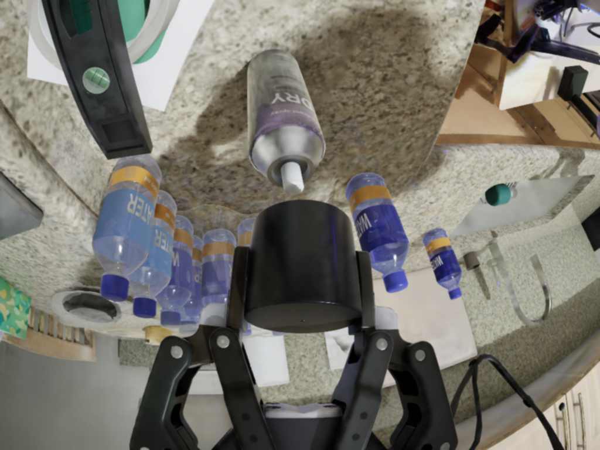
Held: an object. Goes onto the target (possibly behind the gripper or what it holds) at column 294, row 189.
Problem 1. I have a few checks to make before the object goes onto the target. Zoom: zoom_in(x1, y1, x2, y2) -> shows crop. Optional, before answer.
zoom_in(220, 120, 420, 320)
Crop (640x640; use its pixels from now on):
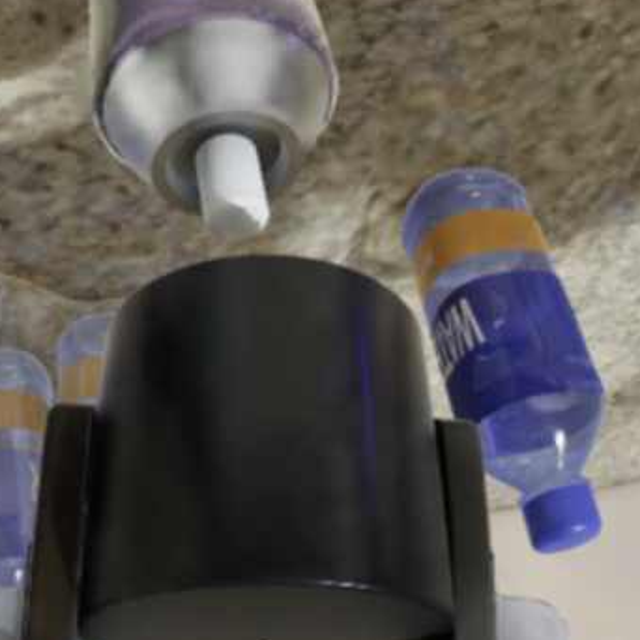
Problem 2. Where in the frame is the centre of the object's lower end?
[264, 358]
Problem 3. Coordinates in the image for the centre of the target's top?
[237, 222]
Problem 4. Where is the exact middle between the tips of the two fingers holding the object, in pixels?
[263, 422]
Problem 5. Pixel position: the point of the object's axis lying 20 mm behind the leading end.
[265, 469]
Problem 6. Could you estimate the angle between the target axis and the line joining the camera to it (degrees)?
52°
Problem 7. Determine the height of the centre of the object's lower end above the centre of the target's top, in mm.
30.2 mm
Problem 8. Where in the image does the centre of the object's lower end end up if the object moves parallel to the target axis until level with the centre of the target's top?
[238, 214]
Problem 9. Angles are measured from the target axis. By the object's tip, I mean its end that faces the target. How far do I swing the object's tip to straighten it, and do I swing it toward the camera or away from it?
5°, toward the camera
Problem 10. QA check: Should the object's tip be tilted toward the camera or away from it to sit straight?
The tip should be tilted 5° toward the camera.
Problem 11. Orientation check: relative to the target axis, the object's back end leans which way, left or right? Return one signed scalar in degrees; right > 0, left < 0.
-8
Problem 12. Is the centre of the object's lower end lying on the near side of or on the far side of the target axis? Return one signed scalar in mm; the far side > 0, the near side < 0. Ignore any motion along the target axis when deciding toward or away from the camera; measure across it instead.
-2.5
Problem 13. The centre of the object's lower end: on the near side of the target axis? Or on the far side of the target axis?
near side
